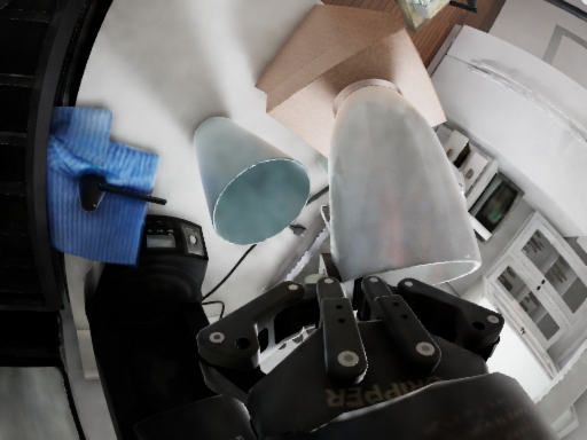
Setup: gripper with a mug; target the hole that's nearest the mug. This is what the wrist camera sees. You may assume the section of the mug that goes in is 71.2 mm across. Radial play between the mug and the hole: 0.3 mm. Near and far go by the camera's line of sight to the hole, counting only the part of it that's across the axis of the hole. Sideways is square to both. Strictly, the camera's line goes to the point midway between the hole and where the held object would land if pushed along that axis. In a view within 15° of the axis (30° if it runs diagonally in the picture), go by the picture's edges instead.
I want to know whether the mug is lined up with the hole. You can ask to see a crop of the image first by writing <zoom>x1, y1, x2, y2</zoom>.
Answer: <zoom>210, 0, 510, 300</zoom>
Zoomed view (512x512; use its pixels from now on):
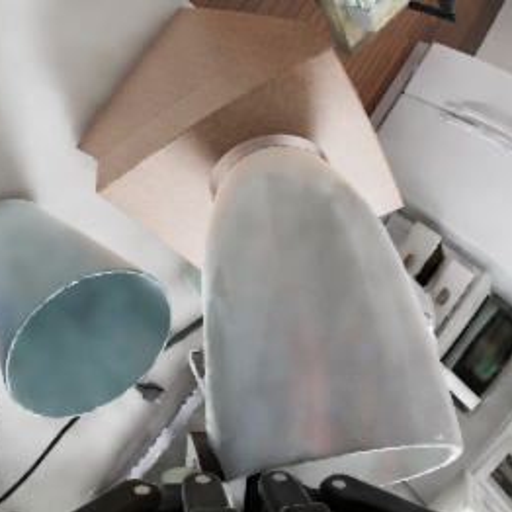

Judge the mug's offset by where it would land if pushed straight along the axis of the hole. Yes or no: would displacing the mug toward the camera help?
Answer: No

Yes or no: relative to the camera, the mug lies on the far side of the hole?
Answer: No

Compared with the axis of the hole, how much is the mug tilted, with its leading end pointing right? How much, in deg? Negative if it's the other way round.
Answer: 1

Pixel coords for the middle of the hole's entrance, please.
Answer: [271, 185]

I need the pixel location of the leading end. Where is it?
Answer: [276, 190]

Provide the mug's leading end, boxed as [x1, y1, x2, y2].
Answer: [218, 144, 332, 229]

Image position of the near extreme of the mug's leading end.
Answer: [261, 147]

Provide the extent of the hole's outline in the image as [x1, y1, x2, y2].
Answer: [208, 134, 331, 227]

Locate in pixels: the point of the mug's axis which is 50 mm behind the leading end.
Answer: [297, 264]

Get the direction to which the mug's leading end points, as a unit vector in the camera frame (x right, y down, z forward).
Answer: [-0.02, -0.92, 0.40]

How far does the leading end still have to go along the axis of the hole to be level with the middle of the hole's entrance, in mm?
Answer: 14.9 mm

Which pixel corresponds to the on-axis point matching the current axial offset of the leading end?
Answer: [277, 203]

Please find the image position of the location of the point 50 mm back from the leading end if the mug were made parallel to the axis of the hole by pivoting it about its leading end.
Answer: [299, 264]

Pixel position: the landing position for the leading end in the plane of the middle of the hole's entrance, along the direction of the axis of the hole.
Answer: [270, 172]
